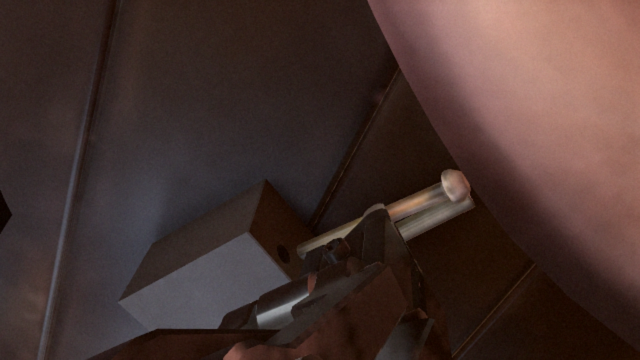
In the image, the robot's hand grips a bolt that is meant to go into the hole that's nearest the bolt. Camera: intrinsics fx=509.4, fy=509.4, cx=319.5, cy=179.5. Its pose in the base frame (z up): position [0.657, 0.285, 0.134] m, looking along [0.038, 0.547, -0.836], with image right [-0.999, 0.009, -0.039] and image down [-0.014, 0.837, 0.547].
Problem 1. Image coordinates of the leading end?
x=300, y=252
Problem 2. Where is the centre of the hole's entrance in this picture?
x=283, y=254
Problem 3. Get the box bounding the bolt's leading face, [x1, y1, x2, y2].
[296, 245, 305, 260]
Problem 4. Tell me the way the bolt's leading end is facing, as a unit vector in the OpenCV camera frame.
[-0.81, 0.40, 0.42]
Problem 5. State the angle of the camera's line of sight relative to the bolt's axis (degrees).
60°
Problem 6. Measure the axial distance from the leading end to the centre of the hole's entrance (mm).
1.4 mm
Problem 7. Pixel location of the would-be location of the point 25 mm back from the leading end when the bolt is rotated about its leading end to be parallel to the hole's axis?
x=370, y=217
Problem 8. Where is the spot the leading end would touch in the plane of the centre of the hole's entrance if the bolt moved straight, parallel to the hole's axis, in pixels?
x=297, y=254
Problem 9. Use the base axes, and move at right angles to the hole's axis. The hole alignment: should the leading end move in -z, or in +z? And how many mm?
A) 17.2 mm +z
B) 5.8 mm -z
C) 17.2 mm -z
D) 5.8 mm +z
D
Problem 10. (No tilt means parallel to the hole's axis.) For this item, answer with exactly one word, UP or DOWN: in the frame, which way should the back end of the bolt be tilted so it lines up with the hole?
UP
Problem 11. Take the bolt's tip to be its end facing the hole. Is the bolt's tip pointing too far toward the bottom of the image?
No
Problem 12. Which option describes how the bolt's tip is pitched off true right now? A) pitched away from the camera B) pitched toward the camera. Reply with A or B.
A
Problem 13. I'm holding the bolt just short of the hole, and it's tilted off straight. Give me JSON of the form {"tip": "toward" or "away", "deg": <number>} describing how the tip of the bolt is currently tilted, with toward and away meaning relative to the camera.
{"tip": "away", "deg": 5}
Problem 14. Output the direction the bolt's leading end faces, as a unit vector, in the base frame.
[0.82, 0.56, -0.10]
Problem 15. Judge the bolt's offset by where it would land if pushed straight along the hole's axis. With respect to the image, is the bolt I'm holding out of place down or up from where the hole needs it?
down
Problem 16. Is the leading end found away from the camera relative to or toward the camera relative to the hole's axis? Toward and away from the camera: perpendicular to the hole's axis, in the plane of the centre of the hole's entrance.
away
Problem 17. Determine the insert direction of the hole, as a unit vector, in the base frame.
[0.83, 0.56, 0.00]
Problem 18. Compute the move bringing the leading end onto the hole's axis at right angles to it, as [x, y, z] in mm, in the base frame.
[3.4, -5.1, 5.8]
